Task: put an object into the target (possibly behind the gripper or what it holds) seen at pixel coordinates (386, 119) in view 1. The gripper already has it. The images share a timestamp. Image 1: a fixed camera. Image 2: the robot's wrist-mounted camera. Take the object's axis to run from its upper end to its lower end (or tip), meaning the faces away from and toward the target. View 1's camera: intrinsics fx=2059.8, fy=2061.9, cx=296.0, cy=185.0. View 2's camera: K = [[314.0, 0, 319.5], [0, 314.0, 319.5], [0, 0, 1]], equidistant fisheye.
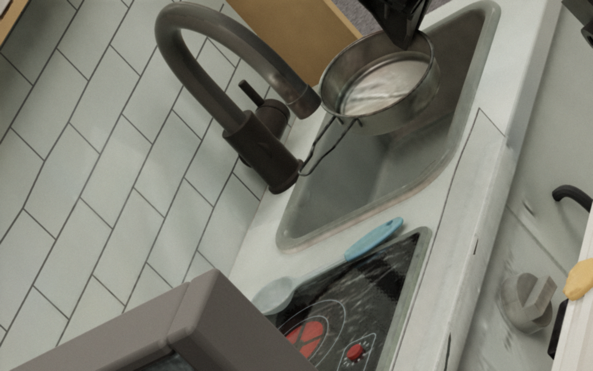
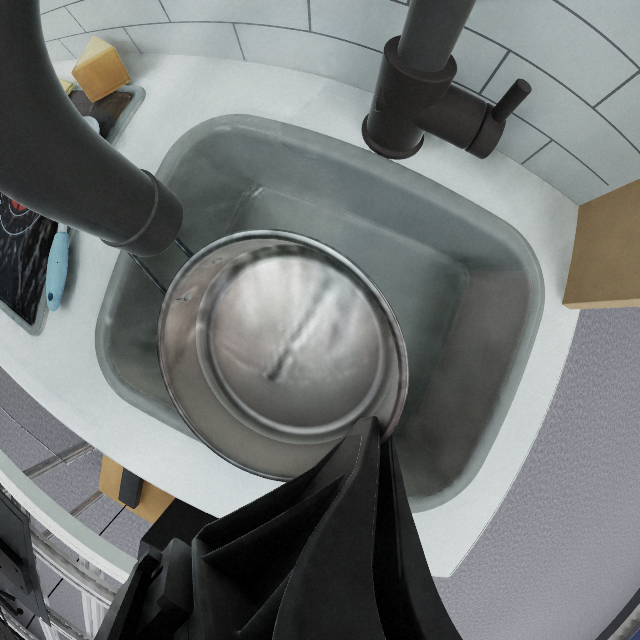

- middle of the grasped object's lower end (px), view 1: (390, 97)
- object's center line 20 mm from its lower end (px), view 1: (379, 79)
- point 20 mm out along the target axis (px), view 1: (370, 102)
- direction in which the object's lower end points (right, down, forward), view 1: [0.43, 0.67, 0.61]
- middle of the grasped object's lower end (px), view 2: (289, 349)
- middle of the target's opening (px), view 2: (321, 309)
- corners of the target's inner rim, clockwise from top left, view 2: (201, 116), (546, 257), (443, 511), (95, 366)
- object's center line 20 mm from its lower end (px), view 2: (272, 365)
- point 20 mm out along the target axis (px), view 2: (321, 308)
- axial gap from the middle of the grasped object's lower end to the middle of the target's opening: 18.6 mm
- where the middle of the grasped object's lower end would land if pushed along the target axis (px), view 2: (293, 345)
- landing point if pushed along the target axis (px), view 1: (404, 113)

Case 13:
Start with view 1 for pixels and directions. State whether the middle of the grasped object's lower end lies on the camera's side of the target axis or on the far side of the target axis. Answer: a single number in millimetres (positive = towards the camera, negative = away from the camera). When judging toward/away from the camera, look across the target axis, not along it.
16.9

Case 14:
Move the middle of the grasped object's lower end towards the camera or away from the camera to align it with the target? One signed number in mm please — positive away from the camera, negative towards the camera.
16.9

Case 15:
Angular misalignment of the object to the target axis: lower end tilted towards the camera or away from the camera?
away

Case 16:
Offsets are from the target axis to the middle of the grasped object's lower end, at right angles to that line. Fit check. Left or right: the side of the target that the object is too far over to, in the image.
Right

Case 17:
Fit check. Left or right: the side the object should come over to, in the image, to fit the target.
Left

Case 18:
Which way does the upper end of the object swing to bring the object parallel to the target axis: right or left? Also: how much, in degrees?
10° left

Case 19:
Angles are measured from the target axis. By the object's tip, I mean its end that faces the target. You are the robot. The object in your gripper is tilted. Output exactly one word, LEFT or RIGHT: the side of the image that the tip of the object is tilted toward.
LEFT

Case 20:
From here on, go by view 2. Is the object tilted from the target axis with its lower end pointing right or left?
right

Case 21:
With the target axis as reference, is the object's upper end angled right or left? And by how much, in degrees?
13° left
